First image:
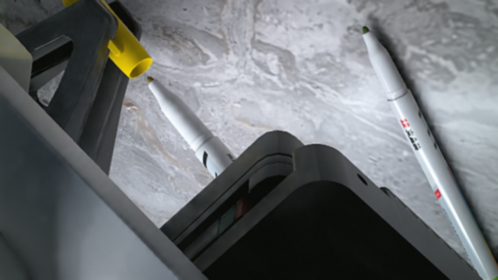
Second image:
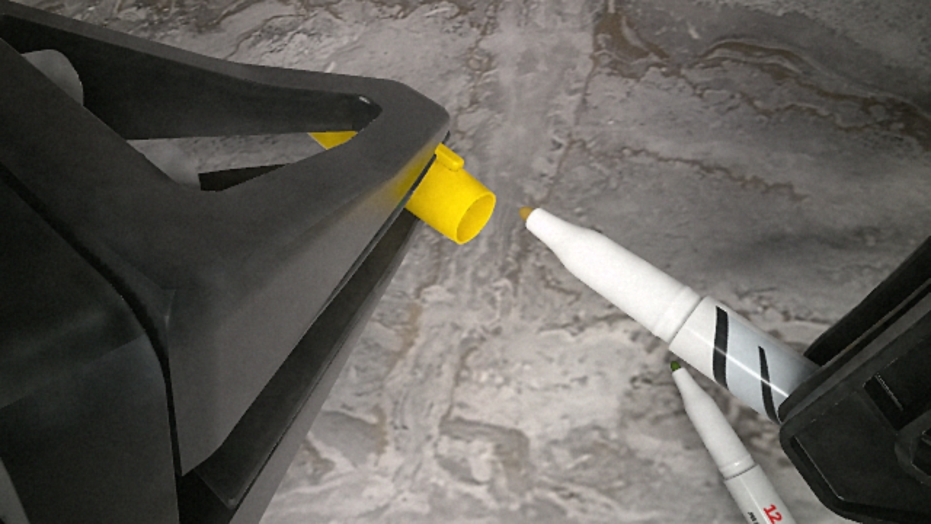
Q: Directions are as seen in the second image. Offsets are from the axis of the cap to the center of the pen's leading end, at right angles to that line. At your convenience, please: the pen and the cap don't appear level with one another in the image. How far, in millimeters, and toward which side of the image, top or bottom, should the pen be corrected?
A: Toward the bottom, 5.8 mm
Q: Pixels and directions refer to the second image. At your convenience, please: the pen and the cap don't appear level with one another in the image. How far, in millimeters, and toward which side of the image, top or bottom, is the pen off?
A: Toward the top, 5.8 mm
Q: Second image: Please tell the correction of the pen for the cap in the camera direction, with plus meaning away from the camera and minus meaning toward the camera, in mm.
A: +2.0 mm
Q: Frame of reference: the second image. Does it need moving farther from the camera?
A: Yes.
